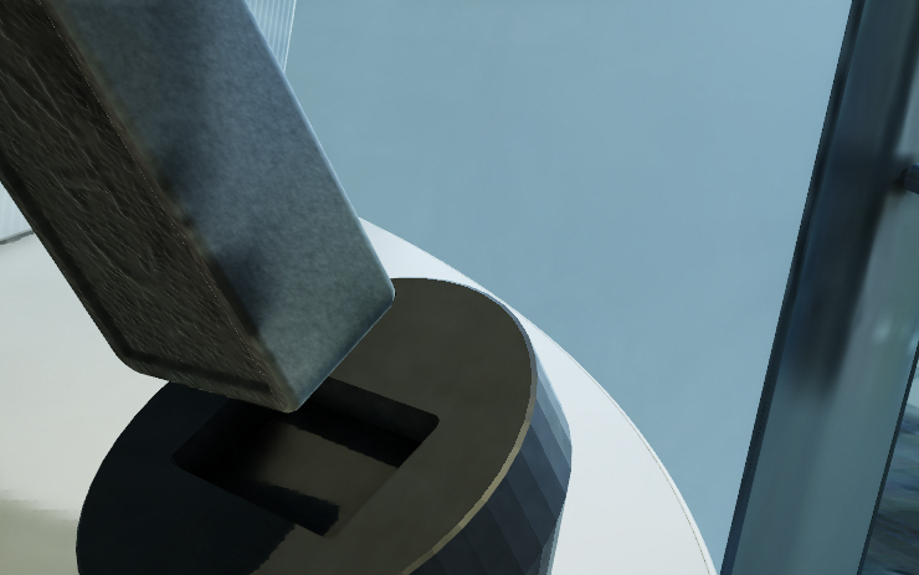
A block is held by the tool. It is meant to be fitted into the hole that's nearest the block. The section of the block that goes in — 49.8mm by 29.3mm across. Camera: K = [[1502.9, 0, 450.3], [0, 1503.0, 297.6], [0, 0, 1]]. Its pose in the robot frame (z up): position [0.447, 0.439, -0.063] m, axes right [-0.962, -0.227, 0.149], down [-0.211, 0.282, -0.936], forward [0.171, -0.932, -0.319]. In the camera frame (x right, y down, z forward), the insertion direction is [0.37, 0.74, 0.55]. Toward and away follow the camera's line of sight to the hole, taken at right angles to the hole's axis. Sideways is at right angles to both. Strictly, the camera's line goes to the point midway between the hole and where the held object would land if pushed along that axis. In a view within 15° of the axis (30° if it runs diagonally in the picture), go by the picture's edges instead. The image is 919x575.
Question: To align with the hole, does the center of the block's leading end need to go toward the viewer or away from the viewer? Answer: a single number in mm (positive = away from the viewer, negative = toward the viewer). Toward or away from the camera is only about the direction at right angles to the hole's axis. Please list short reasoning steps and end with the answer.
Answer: Leading end at (262, 342), hole at (299, 440)
Gap along the axis ≈ 22.5 mm
Pushed straight in, it lands at (316, 429)
Its miss has a component of 0.4 px away from the viewer
Scale that way ≈ 3.12 px/mm
Offset = 0.4 / 3.12 = 0.1 mm
Answer: -0.1

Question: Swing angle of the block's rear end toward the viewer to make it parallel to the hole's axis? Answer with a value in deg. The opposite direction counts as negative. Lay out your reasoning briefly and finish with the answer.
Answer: If it were straight, the block would be seen about 58° from end-on
It's seen about 59° from end-on
Its rear end leans 59 - 58 = 1° away from the viewer, so its leading end points toward the viewer
Answer: 1

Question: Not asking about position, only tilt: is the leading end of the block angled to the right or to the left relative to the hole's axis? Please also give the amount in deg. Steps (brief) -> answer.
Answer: Leading end at (262, 342)
50 mm back along its center line: (126, 111)
If it were straight, that would be at (124, 114)
The difference has a component of 3.7 px to the right
At about 6.3 px/mm, that's 3.7 / 6.3 = 0.6 mm
Its rear end leans asin(0.6 / 50) = 1° that way, so its leading end points to the left
Answer: Left, 1°

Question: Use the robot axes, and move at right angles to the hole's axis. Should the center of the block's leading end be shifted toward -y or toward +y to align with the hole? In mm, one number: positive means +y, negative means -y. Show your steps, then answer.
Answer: Move to the right ≈ -3.7 mm, along [-0.68, -0.46, 0.57]
Move away from the viewer ≈ -0.1 mm, along [0.60, -0.80, 0.07]
y: -3.7 × -0.46 + -0.1 × -0.8 = 1.8 mm
Answer: 1.8

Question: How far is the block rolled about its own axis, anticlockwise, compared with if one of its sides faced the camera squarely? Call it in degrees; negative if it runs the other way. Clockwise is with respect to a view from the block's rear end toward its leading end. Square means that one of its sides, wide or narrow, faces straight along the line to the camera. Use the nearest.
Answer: 29

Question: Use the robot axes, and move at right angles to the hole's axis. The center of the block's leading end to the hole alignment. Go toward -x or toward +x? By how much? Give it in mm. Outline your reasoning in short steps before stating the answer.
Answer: Move to the right ≈ -3.7 mm, along [-0.68, -0.46, 0.57]
Move away from the viewer ≈ -0.1 mm, along [0.60, -0.80, 0.07]
x: -3.7 × -0.68 + -0.1 × 0.6 = 2.5 mm
Answer: +x, 2.5 mm

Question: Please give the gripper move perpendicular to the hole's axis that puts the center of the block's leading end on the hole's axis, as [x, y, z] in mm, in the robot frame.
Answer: [2.4, 1.8, -2.1]

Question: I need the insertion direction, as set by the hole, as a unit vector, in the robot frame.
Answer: [-0.42, -0.39, -0.82]

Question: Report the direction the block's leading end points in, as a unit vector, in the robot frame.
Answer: [-0.42, -0.38, -0.83]

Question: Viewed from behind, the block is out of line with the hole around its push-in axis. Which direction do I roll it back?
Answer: Clockwise

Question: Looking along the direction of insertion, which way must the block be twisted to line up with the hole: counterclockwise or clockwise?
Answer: clockwise
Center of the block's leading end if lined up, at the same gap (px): (245, 353)
